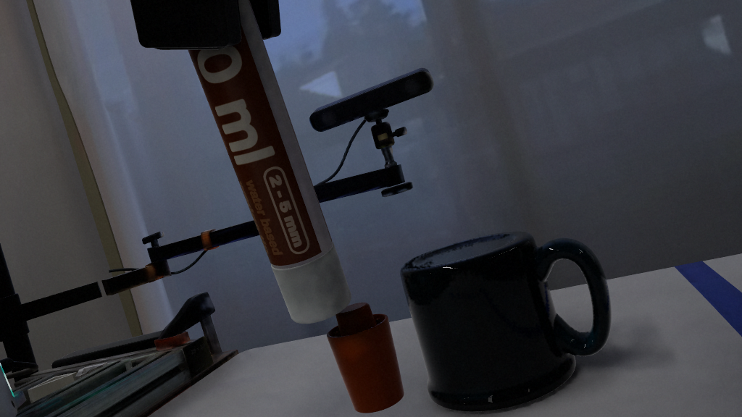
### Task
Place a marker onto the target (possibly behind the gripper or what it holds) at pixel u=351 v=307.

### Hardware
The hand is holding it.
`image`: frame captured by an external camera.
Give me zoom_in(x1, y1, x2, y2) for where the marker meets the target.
zoom_in(220, 130, 430, 340)
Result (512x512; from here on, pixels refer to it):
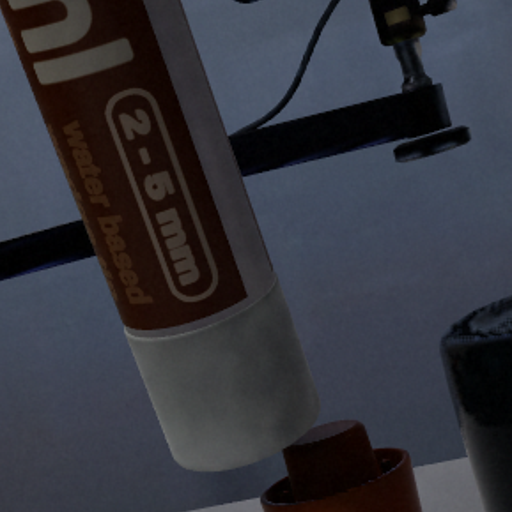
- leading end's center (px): (247, 429)
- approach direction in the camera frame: [0.28, 0.96, 0.03]
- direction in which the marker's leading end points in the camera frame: [0.29, 0.91, 0.29]
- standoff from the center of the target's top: 4 mm
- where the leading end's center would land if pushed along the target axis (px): (256, 459)
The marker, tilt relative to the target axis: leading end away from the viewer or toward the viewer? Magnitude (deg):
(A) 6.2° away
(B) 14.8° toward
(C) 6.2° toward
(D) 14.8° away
D
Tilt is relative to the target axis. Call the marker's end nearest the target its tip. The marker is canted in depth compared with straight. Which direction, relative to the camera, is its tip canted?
Away from the camera
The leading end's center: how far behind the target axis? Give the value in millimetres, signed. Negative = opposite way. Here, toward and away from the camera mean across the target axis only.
-4
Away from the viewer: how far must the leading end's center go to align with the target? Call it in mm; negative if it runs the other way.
4
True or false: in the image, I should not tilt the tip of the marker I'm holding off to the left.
False
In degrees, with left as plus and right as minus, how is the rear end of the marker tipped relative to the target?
+2.8°
